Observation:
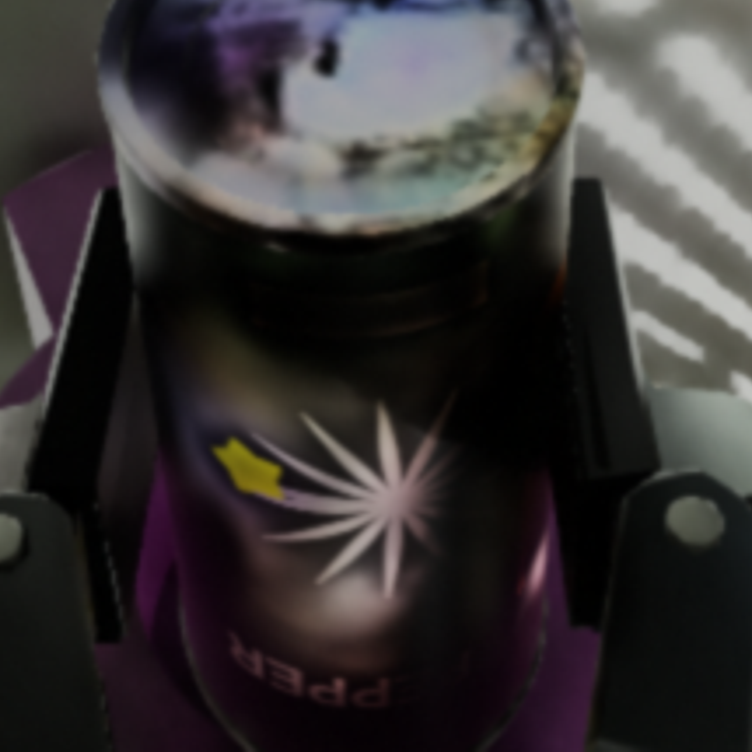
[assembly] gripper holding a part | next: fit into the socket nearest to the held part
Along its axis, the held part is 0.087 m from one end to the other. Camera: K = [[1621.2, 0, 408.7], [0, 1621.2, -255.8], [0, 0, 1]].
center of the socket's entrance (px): [313, 555]
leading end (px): [363, 592]
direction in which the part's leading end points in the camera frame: [0.01, 0.83, 0.55]
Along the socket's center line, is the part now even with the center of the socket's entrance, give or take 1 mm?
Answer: no
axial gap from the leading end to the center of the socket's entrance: 5.3 mm
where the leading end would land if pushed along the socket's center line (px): [363, 613]
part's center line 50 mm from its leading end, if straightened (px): [360, 349]
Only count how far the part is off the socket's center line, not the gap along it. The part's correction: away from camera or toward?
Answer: Away from the camera.
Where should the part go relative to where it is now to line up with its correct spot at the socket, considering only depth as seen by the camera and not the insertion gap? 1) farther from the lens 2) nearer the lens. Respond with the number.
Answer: 1
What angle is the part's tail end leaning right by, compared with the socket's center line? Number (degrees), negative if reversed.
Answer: -1
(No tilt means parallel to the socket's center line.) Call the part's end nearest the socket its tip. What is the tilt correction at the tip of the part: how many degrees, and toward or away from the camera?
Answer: 4° away from the camera
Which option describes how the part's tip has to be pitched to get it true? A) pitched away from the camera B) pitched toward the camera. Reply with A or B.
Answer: A
